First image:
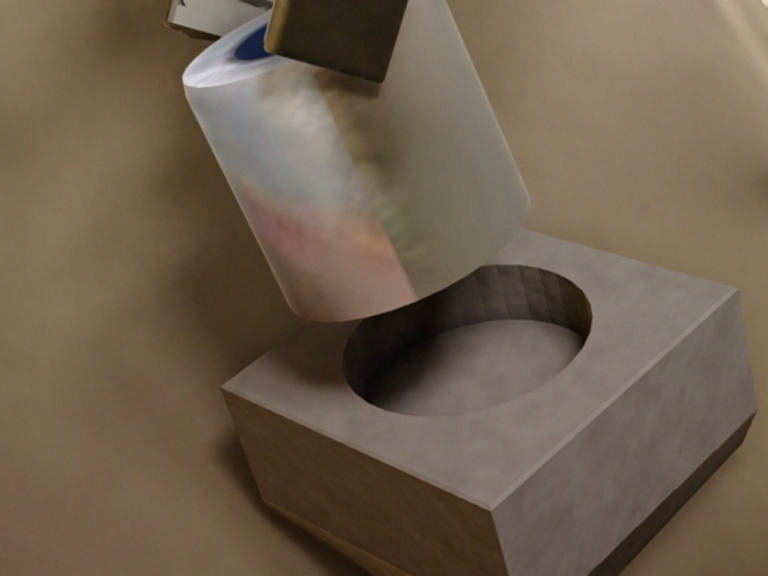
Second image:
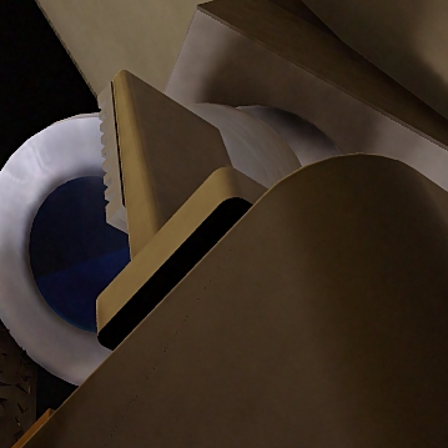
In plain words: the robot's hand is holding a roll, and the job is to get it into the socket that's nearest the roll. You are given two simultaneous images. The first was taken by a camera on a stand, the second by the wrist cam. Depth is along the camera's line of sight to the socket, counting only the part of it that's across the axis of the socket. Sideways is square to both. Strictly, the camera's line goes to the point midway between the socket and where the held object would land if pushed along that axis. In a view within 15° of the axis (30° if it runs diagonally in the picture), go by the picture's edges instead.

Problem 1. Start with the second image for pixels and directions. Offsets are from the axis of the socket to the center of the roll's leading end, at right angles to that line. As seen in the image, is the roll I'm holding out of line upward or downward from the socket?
upward
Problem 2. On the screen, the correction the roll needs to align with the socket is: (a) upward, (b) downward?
(b) downward
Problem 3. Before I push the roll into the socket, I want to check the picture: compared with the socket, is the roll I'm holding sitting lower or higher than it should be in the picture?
higher
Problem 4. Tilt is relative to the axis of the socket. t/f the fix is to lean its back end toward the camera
false
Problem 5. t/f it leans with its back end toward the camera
true
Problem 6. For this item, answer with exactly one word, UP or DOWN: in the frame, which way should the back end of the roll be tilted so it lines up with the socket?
DOWN
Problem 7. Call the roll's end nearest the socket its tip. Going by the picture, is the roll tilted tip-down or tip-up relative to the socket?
tip-down
